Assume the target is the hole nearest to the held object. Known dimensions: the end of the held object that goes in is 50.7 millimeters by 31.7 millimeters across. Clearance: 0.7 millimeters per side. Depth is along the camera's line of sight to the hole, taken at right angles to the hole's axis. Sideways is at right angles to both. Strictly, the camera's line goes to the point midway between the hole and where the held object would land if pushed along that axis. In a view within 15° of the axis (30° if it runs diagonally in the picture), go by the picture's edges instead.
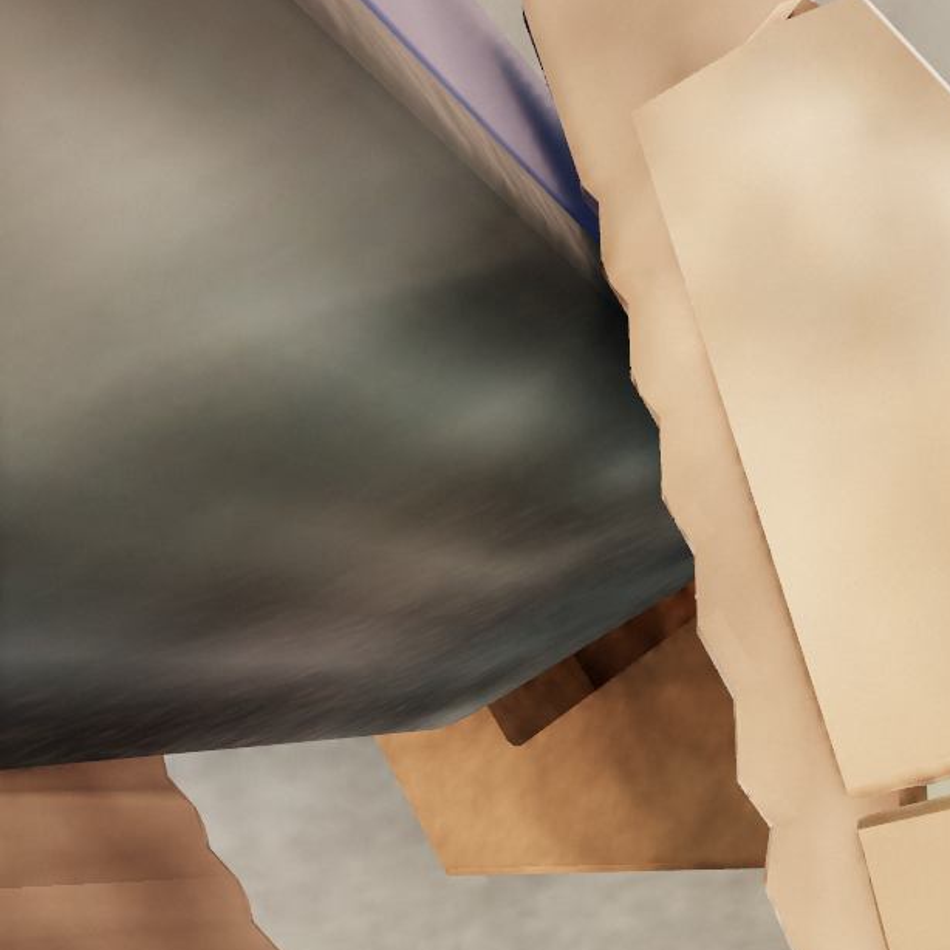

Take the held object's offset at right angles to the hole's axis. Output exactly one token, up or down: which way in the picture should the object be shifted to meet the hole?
up
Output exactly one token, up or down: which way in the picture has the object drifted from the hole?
down
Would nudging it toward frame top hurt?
No
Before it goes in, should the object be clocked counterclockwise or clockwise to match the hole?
counterclockwise
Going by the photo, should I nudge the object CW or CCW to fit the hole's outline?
Nudge it 5.6° CCW.
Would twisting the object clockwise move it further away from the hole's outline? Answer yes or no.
Yes
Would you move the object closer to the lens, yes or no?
Yes
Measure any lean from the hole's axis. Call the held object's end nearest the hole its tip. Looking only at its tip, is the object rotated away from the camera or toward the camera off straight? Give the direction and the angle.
Away from the camera, 3.1°
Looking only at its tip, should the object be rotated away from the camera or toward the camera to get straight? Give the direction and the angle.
Toward the camera, 3.1°
